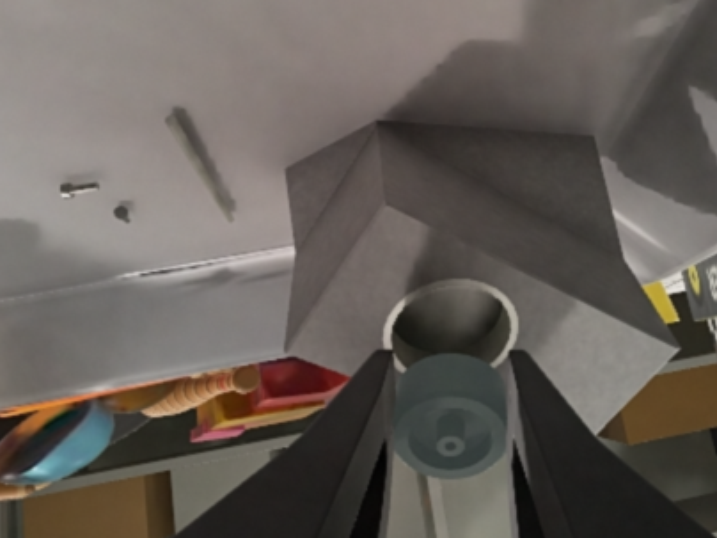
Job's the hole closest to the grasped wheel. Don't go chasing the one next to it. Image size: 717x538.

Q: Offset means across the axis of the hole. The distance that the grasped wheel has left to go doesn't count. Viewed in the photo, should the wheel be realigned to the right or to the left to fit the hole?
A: Right

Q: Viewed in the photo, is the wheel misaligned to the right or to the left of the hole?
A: Left

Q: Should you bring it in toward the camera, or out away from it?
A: In toward the camera

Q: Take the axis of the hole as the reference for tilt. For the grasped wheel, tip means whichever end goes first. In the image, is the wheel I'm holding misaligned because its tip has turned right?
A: Yes

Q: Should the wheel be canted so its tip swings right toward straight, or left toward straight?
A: Left

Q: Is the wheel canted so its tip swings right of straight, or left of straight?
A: Right

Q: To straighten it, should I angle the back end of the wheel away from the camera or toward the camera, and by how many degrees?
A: Away from the camera, 4 degrees
